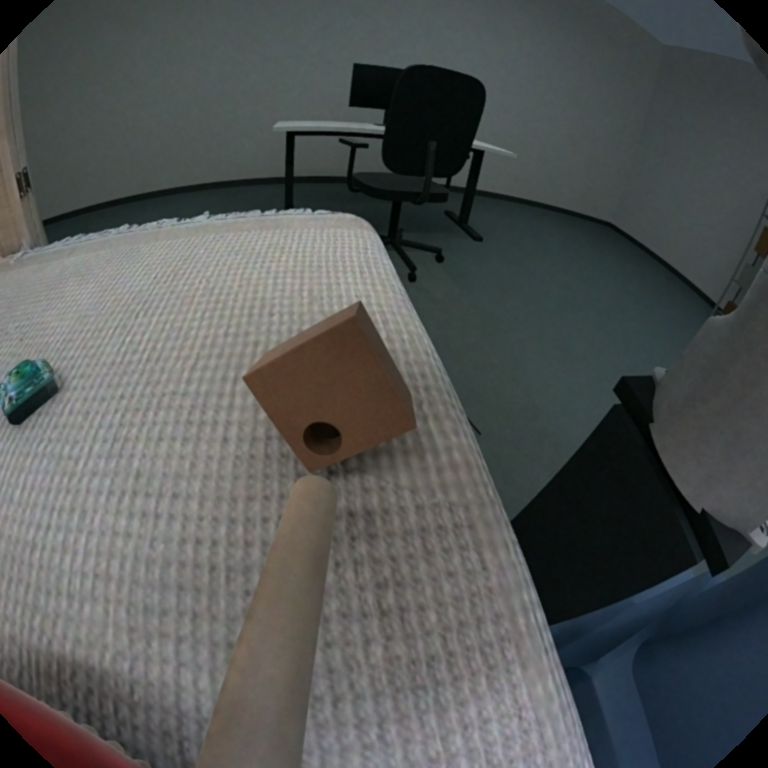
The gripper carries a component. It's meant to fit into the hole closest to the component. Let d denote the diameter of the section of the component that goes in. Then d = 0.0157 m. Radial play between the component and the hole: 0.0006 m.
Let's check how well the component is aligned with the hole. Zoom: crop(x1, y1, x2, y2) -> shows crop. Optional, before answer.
crop(180, 400, 420, 640)
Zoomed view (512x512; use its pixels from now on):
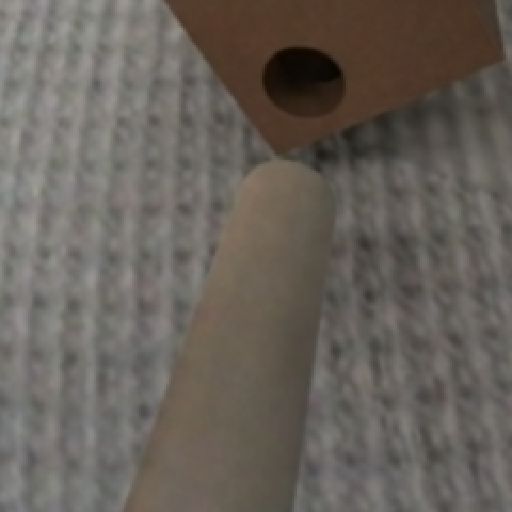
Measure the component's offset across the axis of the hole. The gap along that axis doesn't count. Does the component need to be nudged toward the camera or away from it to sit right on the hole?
Away from it
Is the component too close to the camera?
Yes.
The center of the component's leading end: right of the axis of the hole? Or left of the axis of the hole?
right
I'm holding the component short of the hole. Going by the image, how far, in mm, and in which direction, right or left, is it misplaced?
2.6 mm, right
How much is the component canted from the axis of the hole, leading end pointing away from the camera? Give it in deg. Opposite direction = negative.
9
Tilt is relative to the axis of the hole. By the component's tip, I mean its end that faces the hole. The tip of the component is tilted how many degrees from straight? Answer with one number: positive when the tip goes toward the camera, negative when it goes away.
-9°
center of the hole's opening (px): (303, 83)
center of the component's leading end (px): (289, 196)
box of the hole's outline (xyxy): [262, 46, 345, 118]
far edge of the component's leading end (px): (280, 232)
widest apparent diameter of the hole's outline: 85 px
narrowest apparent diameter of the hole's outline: 70 px
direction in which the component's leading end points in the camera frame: [-0.03, -0.25, 0.97]
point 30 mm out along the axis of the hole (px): (277, 179)
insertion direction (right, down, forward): [0.00, -0.39, 0.92]
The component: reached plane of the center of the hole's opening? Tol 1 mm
no
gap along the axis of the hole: 34.6 mm
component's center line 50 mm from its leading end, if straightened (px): (227, 477)
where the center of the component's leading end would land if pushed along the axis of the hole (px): (317, 81)
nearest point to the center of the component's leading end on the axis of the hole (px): (272, 198)
